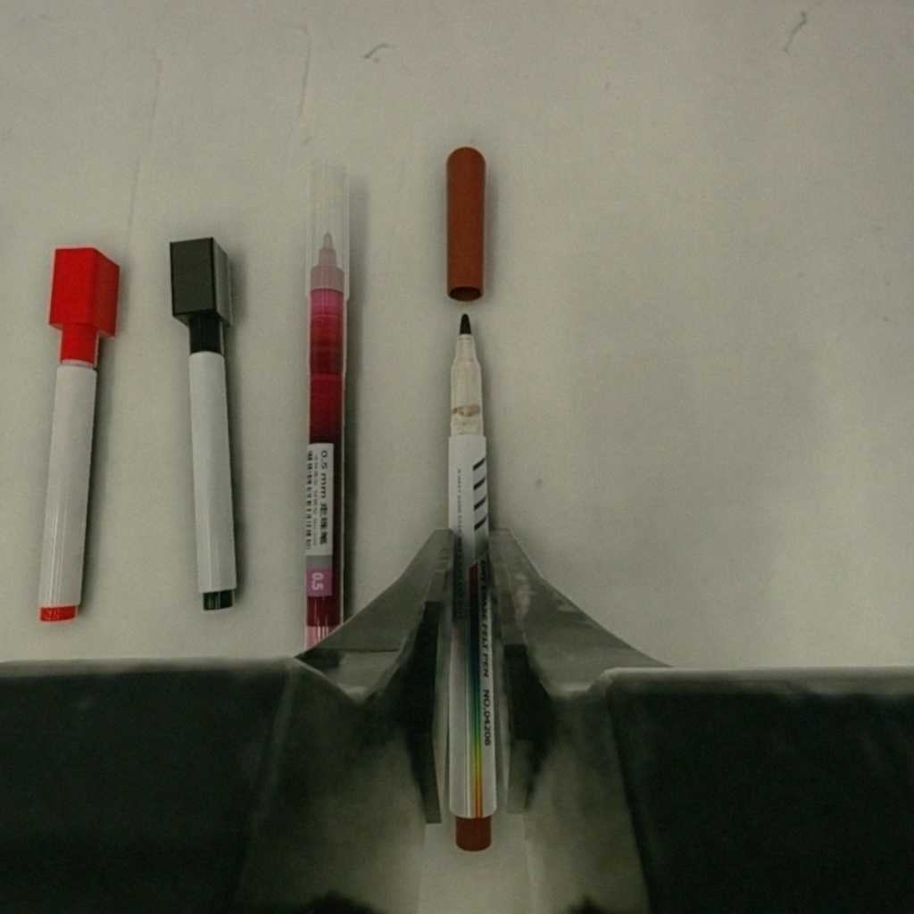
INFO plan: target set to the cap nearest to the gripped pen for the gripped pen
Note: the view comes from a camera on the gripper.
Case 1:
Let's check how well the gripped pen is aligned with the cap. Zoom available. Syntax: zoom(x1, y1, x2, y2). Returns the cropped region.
zoom(360, 280, 540, 460)
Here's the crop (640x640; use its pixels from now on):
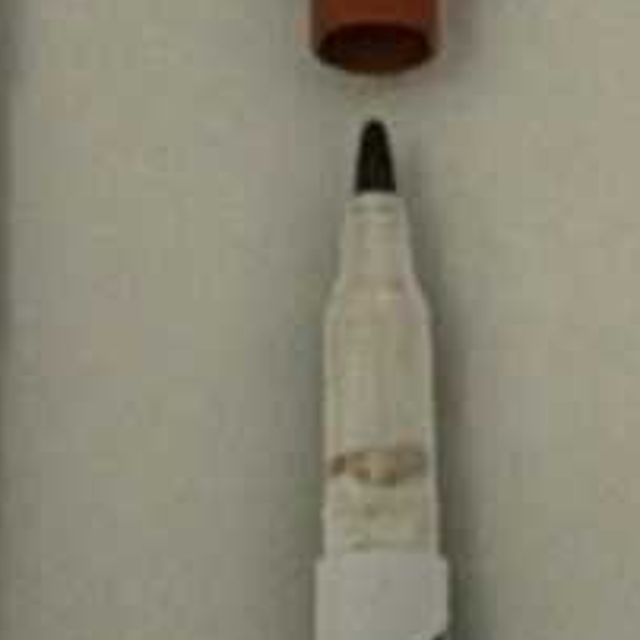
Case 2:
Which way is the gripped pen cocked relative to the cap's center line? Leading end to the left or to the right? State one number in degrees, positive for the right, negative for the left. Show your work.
Leading end at (374, 119)
30 mm back along its center line: (379, 480)
If it were straight, that would be at (372, 485)
The difference has a component of 7.1 px to the right
At about 12.77 px/mm, that's 7.1 / 12.77 = 0.6 mm
Its back end leans asin(0.6 / 30) = 1° that way, so its leading end points to the left
=> -1
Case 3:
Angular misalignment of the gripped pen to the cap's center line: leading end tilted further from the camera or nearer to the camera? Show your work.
Leading end at (374, 119)
30 mm back along its center line: (379, 480)
If it were straight, that would be at (372, 485)
The difference has a component of 4.2 px nearer to the camera
At about 2.74 px/mm, that's 4.2 / 2.74 = 1.5 mm
Its back end leans asin(1.5 / 30) = 3° that way, so its leading end points further from the camera
=> further
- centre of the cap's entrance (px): (375, 50)
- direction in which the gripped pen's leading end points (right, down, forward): [-0.01, -0.98, 0.19]
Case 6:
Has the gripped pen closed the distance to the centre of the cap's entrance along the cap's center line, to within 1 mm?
no
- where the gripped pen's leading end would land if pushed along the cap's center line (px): (374, 52)
